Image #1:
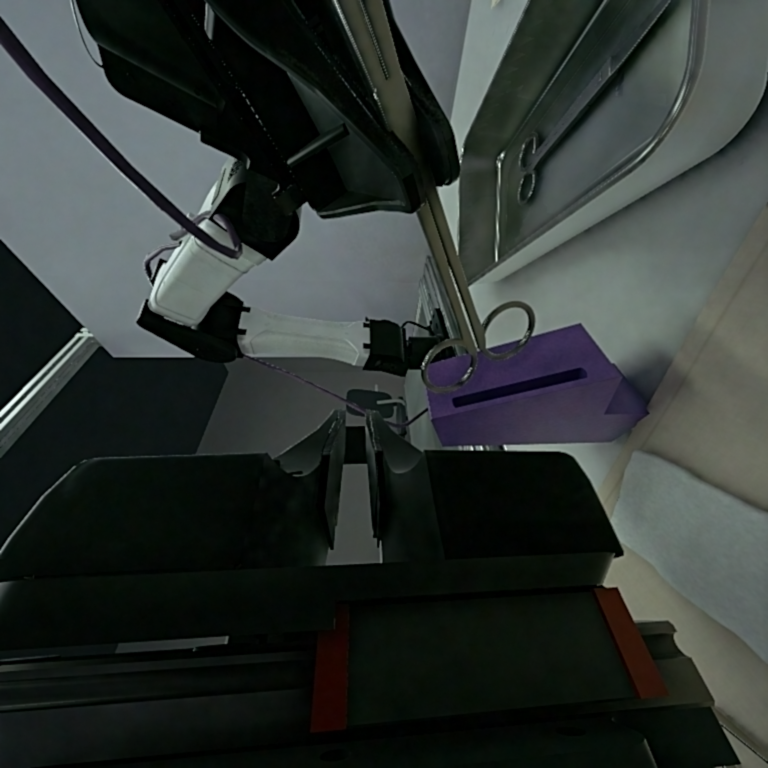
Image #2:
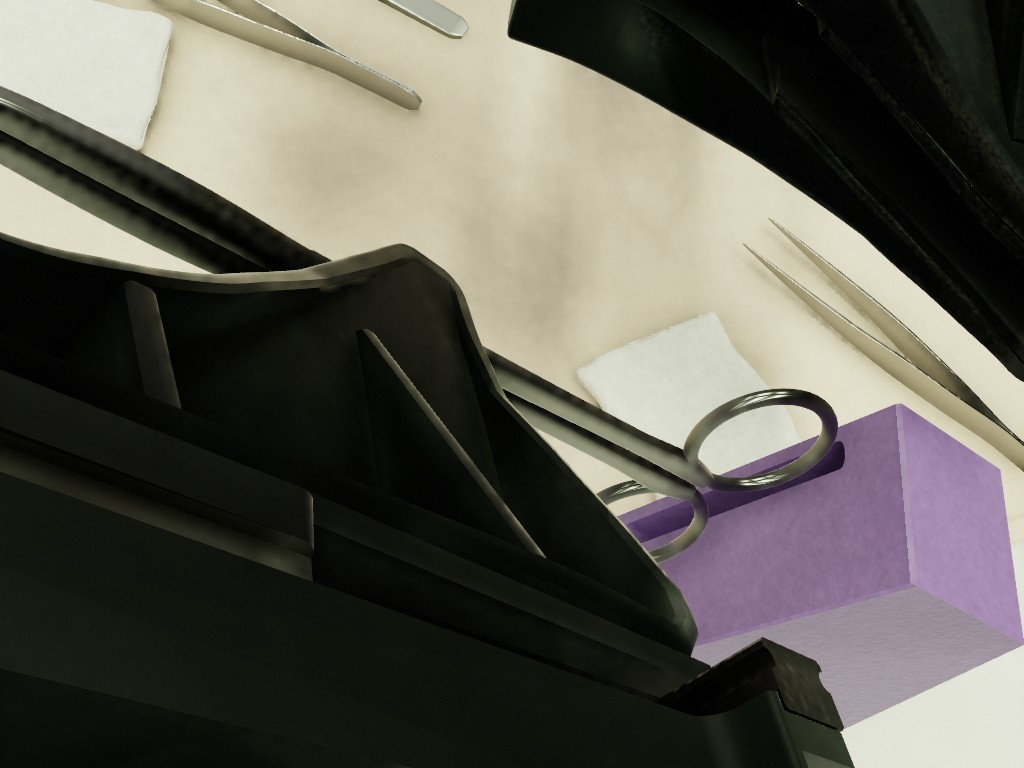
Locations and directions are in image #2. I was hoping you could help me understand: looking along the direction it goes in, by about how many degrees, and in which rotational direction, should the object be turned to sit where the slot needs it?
17.5° clockwise

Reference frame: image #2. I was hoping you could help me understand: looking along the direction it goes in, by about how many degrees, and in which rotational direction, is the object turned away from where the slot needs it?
17.5° counterclockwise

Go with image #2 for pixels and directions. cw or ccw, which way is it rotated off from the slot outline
ccw

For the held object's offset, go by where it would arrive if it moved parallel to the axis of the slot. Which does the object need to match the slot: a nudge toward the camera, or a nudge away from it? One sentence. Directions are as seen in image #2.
It needs a nudge away from the camera.

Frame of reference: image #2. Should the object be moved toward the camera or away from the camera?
away from the camera

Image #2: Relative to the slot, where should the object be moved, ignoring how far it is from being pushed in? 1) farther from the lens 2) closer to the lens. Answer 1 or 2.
1

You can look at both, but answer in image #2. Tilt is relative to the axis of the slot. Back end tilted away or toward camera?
toward

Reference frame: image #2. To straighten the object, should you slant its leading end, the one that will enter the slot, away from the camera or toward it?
toward
